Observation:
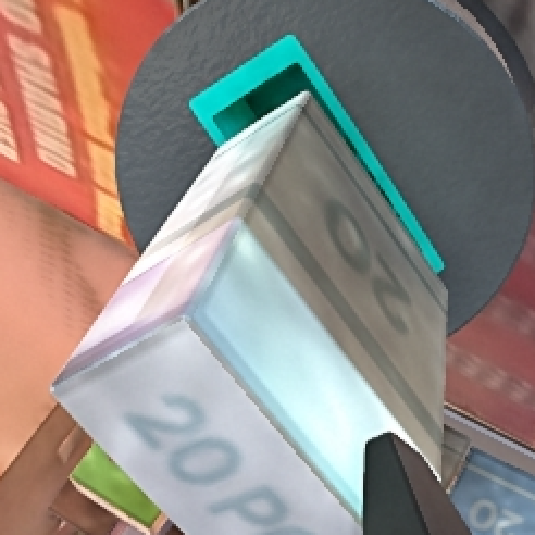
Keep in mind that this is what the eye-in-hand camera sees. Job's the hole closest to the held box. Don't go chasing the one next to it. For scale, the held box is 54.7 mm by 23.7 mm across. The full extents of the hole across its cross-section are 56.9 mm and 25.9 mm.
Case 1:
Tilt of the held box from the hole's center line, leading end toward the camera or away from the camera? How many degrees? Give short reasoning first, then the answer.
If it were straight, the held box would be seen about 23° from end-on
It's seen about 27° from end-on
Its rear end leans 27 - 23 = 4° away from the camera, so its leading end points toward the camera
Answer: Toward, 4°
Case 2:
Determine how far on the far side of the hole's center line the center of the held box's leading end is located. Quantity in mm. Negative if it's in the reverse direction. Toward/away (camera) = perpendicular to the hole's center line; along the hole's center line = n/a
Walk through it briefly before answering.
Leading end at (336, 220), hole at (318, 185)
Gap along the axis ≈ 24.4 mm
Pushed straight in, it lands at (348, 182)
Its miss has a component of 12.6 px toward the camera
Scale that way ≈ 3.84 px/mm
Offset = 12.6 / 3.84 = 3.3 mm
Answer: -3.3
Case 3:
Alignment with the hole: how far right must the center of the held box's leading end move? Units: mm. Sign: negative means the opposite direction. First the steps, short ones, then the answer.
Leading end at (336, 220), hole at (318, 185)
Gap along the axis ≈ 24.4 mm
Pushed straight in, it lands at (348, 182)
Its miss has a component of 26.5 px right
Scale that way ≈ 4.11 px/mm
Offset = 26.5 / 4.11 = 6.4 mm
Answer: -6.4
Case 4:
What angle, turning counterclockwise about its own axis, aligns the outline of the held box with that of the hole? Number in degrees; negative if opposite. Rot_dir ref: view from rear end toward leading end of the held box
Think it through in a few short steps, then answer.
Across its leading end, its midline runs from (261, 118) to (403, 314)
Matched to the hole, that would run from (263, 117) to (402, 315)
So it's rolled about 1° counterclockwise
Answer: -1
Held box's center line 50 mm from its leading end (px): (296, 354)
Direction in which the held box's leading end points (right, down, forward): [0.21, -0.46, 0.86]
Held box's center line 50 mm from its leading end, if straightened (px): (299, 339)
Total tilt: 3°
